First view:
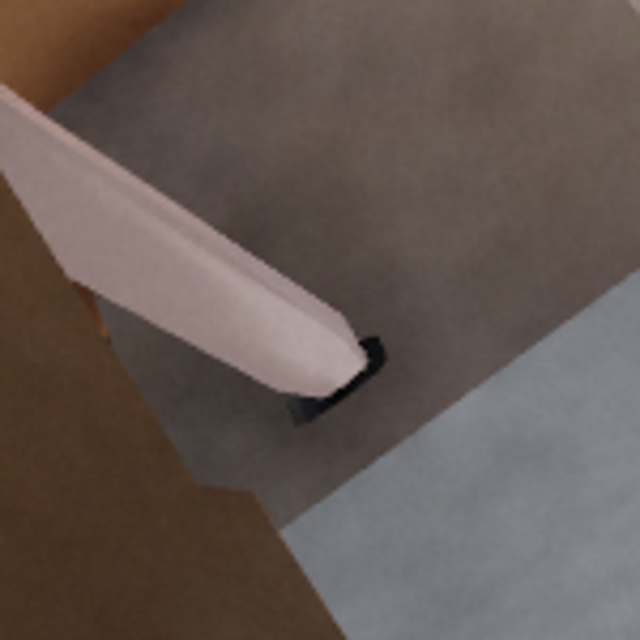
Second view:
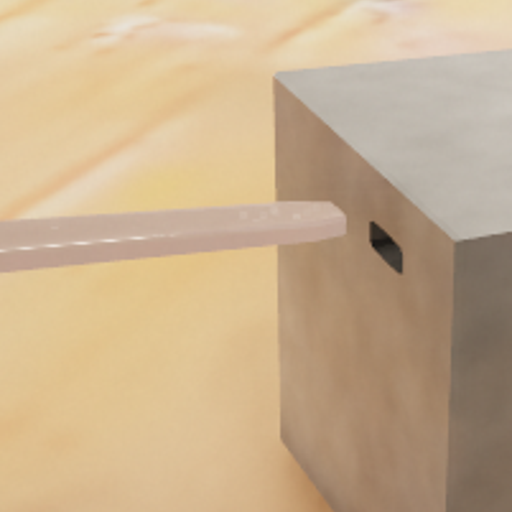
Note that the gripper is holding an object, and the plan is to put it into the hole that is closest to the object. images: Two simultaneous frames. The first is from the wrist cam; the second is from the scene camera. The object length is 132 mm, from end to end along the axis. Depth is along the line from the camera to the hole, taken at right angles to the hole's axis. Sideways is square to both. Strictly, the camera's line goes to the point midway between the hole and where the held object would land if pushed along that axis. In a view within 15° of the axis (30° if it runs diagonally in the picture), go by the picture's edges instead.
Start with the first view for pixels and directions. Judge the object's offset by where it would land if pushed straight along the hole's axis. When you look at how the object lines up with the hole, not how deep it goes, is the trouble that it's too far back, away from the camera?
No
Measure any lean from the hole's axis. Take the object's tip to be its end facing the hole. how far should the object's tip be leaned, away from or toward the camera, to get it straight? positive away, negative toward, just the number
-4°
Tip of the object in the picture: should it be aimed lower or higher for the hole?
lower
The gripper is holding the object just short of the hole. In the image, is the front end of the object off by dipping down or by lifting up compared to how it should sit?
up
